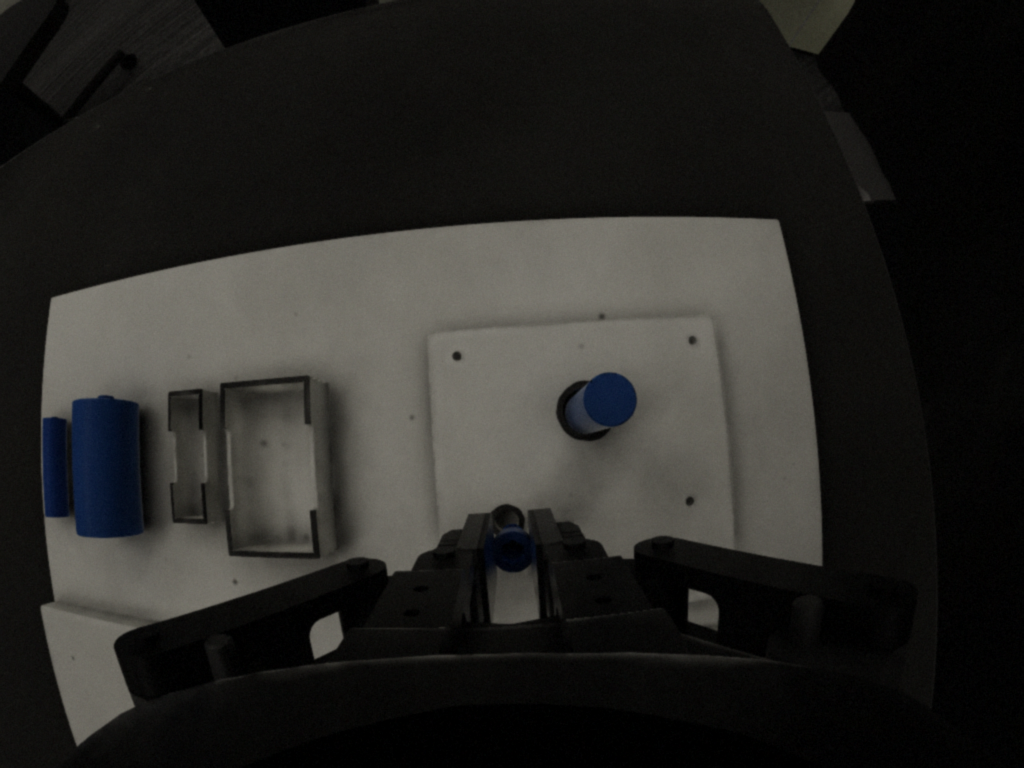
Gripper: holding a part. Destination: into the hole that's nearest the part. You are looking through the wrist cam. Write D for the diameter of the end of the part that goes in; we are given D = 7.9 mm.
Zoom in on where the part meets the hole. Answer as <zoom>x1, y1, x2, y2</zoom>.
<zoom>470, 470, 570, 570</zoom>
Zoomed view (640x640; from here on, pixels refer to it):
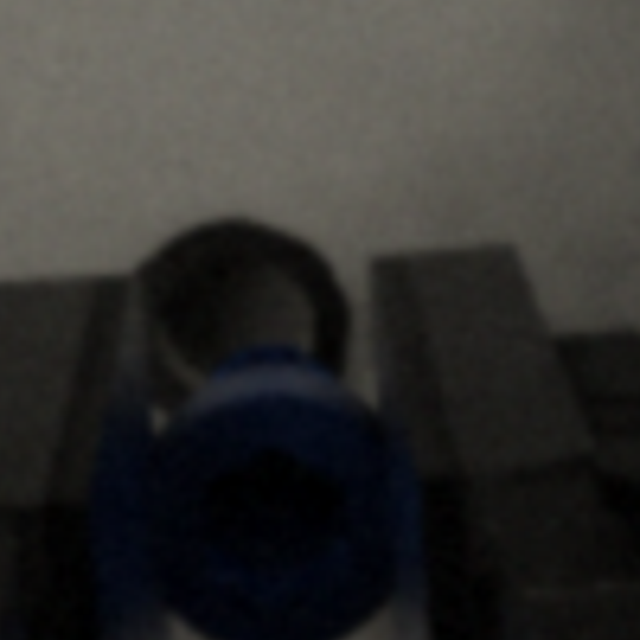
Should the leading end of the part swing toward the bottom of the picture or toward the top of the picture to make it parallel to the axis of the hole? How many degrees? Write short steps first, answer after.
Leading end at (273,416)
20 mm back along its center line: (274,492)
If it were straight, that would be at (277,482)
The difference has a component of 9.5 px toward the bottom of the picture
At about 20.58 px/mm, that's 9.5 / 20.58 = 0.5 mm
Its rear end leans asin(0.5 / 20) = 1° that way, so its leading end points toward the top of the picture
So: 1 degree down
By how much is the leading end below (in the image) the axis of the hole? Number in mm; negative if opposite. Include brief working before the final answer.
Leading end at (273,416), hole at (236,330)
Gap along the axis ≈ 9.8 mm
Pushed straight in, it lands at (271,389)
Its miss has a component of 58.6 px toward the bottom of the picture
Scale that way ≈ 17.44 px/mm
Offset = 58.6 / 17.44 = 3.4 mm
So: 3.4
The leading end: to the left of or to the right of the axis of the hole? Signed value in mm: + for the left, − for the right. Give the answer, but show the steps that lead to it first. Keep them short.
Leading end at (273,416), hole at (236,330)
Gap along the axis ≈ 9.8 mm
Pushed straight in, it lands at (271,389)
Its miss has a component of 35.9 px to the right
Scale that way ≈ 17.85 px/mm
Offset = 35.9 / 17.85 = 2.0 mm
So: -2.0
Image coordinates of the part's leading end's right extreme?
(349,416)
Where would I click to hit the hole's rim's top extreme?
(235,252)
